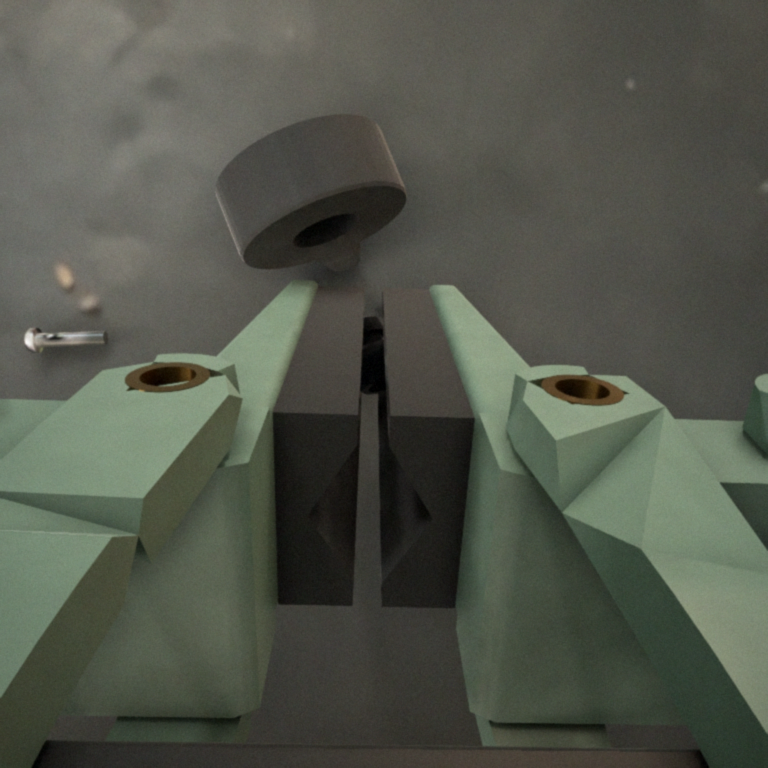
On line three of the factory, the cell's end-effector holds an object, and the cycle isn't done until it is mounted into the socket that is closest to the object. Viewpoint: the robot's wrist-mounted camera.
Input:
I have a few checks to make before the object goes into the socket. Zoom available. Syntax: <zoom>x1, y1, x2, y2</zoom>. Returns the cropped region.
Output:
<zoom>160, 190, 460, 490</zoom>
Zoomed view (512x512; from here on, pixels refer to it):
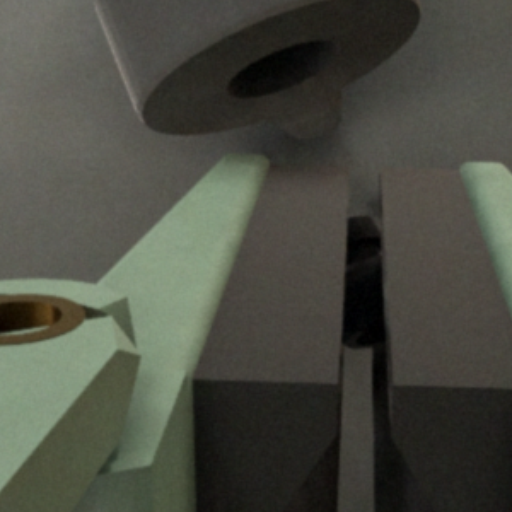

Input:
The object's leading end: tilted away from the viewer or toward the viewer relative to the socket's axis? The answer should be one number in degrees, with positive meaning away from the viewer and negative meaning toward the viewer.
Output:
13

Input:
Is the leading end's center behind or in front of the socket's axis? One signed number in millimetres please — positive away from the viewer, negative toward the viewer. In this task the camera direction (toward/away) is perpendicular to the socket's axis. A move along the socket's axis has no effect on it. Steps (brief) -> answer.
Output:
Leading end at [347, 224], socket at [283, 70]
Gap along the axis ≈ 16.7 mm
Pushed straight in, it lands at [283, 65]
Its miss has a component of 5.1 px toward the viewer
Scale that way ≈ 3.28 px/mm
Offset = 5.1 / 3.28 = 1.6 mm
So: -1.6

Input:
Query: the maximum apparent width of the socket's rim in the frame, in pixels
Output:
122 px

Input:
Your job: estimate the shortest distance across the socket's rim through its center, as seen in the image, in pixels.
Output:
39 px

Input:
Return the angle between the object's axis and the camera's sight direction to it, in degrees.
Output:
68 degrees

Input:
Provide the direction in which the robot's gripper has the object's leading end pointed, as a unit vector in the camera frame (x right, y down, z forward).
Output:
[-0.31, -0.91, 0.28]

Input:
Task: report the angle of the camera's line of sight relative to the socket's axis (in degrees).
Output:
72 degrees

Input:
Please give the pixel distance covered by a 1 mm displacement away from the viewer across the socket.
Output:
3.2
